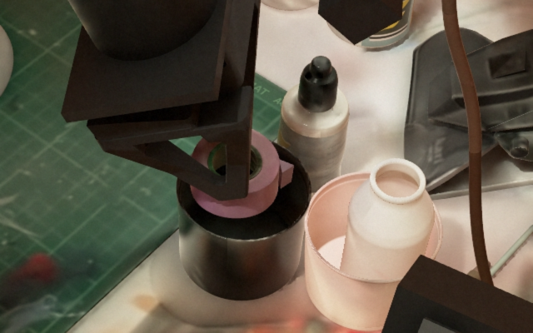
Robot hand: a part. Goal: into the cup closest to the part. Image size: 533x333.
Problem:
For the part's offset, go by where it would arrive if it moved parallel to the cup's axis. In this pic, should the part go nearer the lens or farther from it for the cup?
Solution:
Farther
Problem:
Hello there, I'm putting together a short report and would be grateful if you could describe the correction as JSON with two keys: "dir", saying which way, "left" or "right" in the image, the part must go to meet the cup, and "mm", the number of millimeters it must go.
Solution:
{"dir": "right", "mm": 4.9}
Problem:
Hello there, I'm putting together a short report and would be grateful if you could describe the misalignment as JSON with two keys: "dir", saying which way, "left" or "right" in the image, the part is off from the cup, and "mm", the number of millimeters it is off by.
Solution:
{"dir": "left", "mm": 4.9}
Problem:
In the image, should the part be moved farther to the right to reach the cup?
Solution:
Yes
